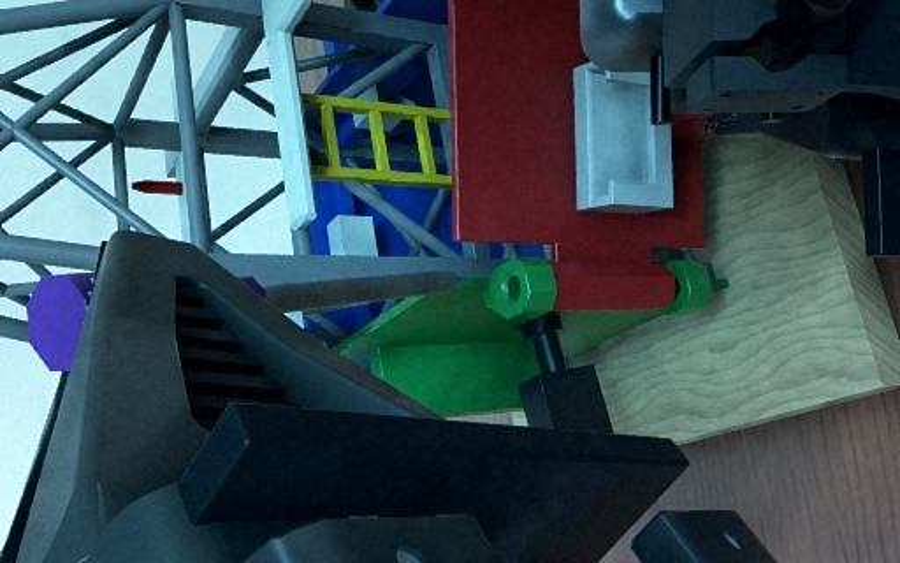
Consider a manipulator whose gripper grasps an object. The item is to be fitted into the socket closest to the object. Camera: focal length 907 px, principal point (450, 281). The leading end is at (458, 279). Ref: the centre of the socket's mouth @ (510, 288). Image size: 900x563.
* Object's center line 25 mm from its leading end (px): (406, 285)
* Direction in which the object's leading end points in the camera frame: [0.52, -0.06, 0.85]
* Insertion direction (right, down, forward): [0.85, 0.00, 0.52]
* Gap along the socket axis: 20 mm
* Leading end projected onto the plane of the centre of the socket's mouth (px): (517, 279)

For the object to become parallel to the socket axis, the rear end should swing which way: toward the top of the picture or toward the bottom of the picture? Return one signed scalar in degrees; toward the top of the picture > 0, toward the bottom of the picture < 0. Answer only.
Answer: 3

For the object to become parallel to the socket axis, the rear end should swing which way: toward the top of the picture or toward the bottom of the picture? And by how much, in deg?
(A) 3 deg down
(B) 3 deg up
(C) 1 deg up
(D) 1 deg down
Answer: B

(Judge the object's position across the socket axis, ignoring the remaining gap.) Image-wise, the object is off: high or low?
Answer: High

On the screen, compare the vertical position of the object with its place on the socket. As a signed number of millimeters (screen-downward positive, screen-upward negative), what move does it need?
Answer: +2 mm

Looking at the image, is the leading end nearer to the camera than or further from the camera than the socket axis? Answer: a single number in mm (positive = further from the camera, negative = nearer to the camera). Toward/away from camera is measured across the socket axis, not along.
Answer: -3

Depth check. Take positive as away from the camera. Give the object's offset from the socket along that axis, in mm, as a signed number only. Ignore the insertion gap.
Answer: -3

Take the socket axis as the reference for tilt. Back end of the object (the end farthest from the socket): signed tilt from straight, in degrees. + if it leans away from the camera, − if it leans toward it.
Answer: -27°

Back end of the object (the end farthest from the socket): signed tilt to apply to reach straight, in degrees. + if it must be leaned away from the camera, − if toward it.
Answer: 27°
